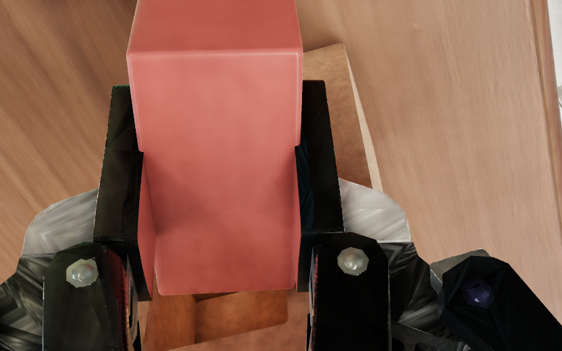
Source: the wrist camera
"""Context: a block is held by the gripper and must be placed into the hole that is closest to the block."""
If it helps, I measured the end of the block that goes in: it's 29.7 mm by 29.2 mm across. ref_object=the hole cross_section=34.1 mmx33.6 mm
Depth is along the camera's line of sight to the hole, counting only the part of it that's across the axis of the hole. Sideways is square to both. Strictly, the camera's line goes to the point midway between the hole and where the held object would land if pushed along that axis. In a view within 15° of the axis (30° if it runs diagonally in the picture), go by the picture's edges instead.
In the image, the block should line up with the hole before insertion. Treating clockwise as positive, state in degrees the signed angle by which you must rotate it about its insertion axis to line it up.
+2°
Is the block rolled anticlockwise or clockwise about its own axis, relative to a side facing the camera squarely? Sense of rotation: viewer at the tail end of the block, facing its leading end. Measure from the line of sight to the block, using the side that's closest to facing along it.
clockwise
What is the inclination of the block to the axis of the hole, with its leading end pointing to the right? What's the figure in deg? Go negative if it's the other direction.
-17
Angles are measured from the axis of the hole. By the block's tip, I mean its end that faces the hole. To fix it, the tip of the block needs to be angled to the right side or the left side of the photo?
It needs to be angled to the right side.
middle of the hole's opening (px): (216,277)
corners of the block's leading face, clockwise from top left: (167,203), (286,198), (295,291), (158,298)
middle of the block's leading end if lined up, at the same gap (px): (205,257)
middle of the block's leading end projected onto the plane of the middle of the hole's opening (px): (238,264)
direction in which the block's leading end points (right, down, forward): [-0.03, 0.80, 0.60]
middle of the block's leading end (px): (227,244)
